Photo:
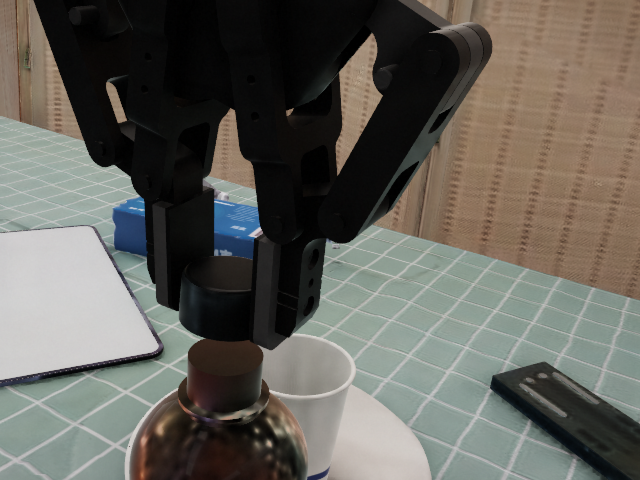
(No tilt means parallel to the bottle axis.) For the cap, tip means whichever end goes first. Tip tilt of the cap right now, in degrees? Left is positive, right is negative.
+2.0°
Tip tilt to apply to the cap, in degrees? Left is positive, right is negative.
-2.0°
